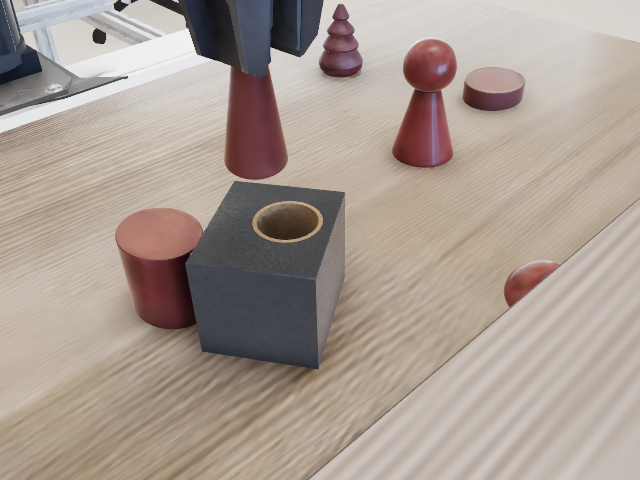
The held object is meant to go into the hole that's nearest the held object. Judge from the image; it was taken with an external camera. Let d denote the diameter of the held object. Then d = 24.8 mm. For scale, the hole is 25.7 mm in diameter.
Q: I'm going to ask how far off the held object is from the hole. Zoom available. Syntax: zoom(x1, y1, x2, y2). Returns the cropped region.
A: zoom(100, 60, 360, 320)
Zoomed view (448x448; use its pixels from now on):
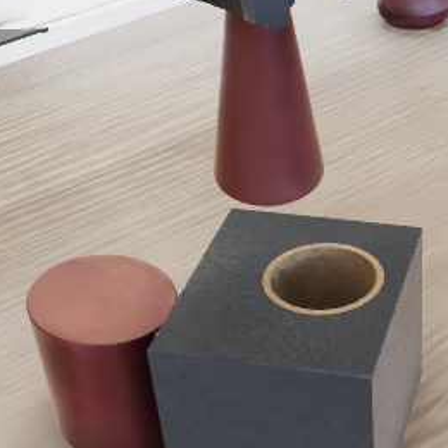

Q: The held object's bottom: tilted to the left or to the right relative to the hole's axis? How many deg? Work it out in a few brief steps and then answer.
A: Bottom at [269, 170]
30 mm back along its center line: [261, 58]
If it were straight, that would be at [257, 45]
The difference has a component of 2.9 px to the right
At about 4.83 px/mm, that's 2.9 / 4.83 = 0.6 mm
Its top leans asin(0.6 / 30) = 1° that way, so its bottom points to the left
Answer: 1° left

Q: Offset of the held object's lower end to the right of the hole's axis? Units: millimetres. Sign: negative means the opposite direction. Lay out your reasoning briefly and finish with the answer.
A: Bottom at [269, 170], hole at [323, 277]
Gap along the axis ≈ 28.6 mm
Pushed straight in, it lands at [278, 272]
Its miss has a component of 44.2 px to the left
Scale that way ≈ 4.16 px/mm
Offset = 44.2 / 4.16 = 10.6 mm
Answer: -10.6

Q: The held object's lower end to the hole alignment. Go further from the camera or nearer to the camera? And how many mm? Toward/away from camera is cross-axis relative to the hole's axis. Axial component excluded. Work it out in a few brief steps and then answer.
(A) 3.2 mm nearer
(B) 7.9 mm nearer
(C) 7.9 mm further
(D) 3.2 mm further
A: Bottom at [269, 170], hole at [323, 277]
Gap along the axis ≈ 28.6 mm
Pushed straight in, it lands at [278, 272]
Its miss has a component of 7.7 px further from the camera
Scale that way ≈ 2.42 px/mm
Offset = 7.7 / 2.42 = 3.2 mm
Answer: A

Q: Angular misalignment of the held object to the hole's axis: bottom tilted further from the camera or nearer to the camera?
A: further

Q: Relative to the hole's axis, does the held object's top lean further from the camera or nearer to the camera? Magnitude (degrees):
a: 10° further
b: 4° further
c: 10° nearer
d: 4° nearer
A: c
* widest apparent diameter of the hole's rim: 107 px
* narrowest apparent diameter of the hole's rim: 62 px
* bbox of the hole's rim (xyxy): [269, 247, 376, 310]
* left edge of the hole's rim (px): [269, 281]
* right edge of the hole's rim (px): [376, 273]
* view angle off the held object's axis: 49°
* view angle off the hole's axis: 54°
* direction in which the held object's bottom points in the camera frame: [-0.02, 0.67, 0.74]
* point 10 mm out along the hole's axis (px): [321, 242]
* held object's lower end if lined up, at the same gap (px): [316, 174]
